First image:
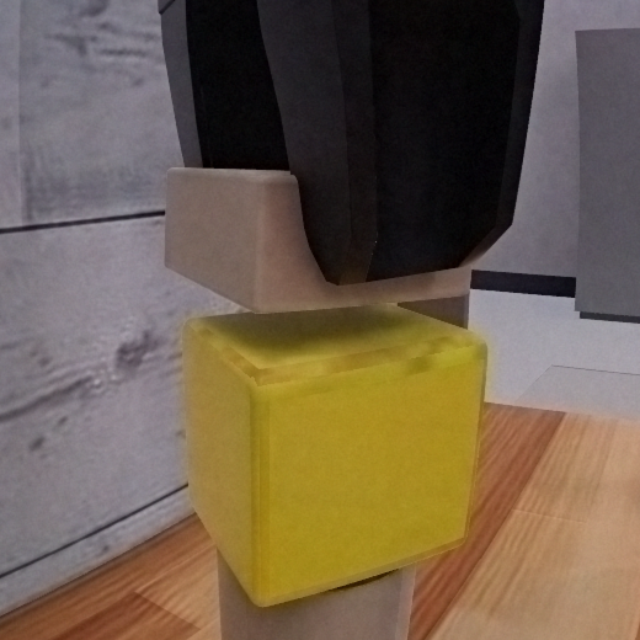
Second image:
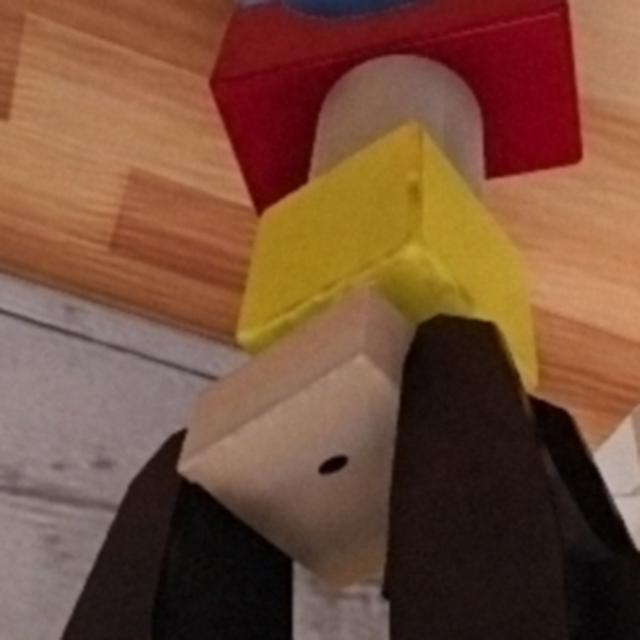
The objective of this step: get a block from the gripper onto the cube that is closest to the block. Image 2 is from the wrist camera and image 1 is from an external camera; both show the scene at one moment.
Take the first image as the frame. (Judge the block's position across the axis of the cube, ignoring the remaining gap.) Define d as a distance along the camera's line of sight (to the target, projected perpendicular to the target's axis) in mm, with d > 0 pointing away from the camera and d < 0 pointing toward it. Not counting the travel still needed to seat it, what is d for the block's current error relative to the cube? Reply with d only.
4

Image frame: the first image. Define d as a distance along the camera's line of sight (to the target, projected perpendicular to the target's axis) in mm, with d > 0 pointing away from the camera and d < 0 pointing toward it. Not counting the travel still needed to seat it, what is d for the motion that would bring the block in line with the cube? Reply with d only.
-4

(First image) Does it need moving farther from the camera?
No.

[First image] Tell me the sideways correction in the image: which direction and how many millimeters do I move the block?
Right, 2 mm

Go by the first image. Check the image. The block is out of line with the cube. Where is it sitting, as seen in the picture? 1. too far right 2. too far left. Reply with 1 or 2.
2

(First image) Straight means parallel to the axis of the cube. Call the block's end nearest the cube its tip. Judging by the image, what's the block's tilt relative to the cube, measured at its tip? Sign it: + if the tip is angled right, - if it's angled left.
-3°
